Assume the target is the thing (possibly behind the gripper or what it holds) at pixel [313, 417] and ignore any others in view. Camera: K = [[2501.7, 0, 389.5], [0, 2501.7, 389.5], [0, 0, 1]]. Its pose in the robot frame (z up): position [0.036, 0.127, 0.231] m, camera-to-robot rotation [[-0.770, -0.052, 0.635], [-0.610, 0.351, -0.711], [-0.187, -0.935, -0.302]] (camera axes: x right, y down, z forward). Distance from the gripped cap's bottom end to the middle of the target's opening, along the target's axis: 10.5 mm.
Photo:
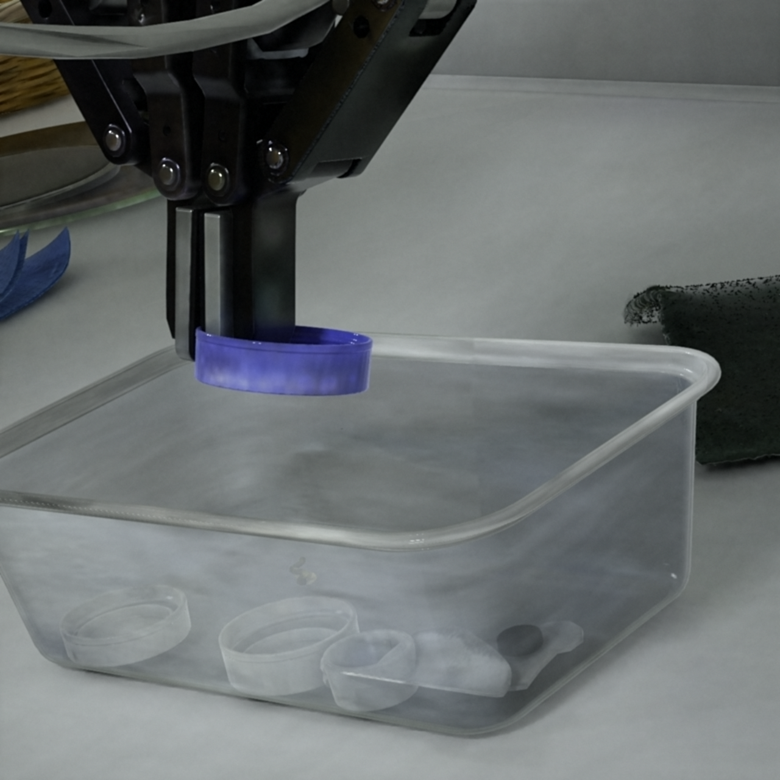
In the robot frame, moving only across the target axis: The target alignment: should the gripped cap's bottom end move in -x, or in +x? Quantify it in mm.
-x, 1.8 mm
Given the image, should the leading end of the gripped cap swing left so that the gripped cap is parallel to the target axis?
no
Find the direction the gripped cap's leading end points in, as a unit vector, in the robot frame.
[0.08, 0.30, -0.95]
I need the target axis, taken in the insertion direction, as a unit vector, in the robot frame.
[0.00, 0.00, -1.00]
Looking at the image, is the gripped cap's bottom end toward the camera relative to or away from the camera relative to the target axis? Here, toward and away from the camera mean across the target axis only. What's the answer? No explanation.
toward
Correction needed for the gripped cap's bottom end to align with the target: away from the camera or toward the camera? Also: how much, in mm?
away, 3.1 mm
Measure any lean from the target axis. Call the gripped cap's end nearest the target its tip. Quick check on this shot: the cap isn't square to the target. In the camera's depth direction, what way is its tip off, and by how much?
Toward the camera, 9°
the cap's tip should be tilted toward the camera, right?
no
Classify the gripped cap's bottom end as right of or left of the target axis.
left
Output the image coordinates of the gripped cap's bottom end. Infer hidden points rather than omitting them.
(281, 383)
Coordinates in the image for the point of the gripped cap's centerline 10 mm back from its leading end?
(284, 340)
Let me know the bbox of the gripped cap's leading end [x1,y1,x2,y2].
[194, 371, 368, 396]
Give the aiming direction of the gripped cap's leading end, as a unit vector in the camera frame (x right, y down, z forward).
[-0.07, 0.99, 0.13]
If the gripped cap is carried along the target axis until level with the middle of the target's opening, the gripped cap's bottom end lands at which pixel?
(290, 426)
